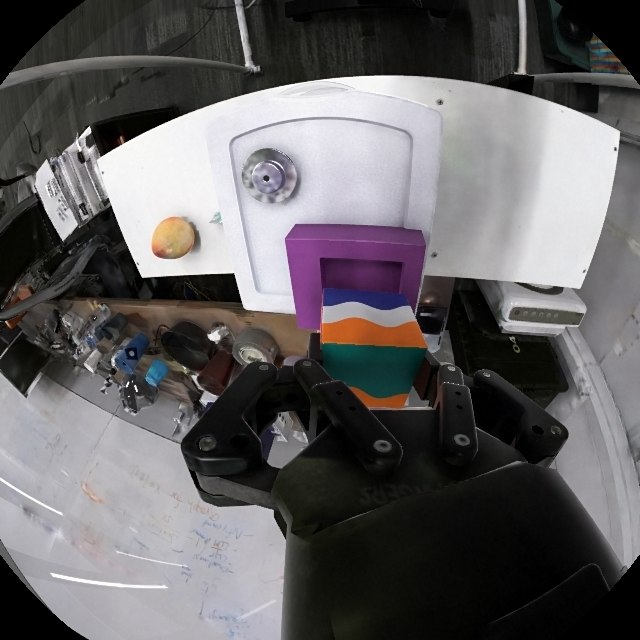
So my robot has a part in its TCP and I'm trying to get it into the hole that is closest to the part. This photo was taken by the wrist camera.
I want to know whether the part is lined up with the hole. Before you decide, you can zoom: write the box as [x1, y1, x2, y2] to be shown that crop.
[260, 250, 470, 460]
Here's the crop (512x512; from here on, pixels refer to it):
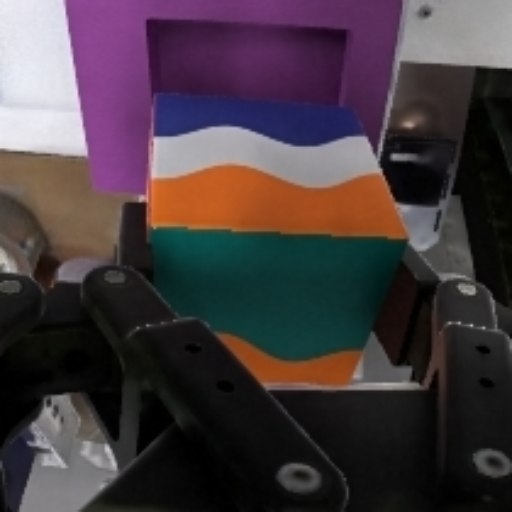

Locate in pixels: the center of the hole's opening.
[246, 107]

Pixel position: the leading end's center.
[242, 180]

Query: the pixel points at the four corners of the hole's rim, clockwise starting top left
[145, 18], [353, 29], [332, 187], [157, 173]

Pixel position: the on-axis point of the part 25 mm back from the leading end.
[250, 236]

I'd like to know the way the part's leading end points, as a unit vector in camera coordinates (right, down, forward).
[0.03, -0.58, 0.82]

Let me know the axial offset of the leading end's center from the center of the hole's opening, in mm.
27.4

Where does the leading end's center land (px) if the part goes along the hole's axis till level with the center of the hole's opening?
[249, 125]

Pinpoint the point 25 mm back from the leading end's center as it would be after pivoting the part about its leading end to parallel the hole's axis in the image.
[234, 242]

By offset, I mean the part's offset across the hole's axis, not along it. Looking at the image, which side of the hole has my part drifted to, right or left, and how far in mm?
Right, 1.8 mm

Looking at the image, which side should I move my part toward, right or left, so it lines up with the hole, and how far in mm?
Left, 1.8 mm

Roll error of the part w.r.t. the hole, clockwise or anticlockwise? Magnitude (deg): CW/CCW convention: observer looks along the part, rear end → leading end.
6.4 degrees clockwise

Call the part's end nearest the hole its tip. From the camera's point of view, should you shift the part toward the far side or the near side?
The near side

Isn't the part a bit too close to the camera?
No

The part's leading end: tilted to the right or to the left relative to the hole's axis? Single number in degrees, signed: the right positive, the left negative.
-9.4

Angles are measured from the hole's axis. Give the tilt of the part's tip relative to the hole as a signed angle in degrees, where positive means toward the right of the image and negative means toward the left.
-9.4°

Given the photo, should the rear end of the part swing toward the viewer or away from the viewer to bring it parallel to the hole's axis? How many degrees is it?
6.6 degrees away

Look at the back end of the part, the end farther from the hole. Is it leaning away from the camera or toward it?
Toward it
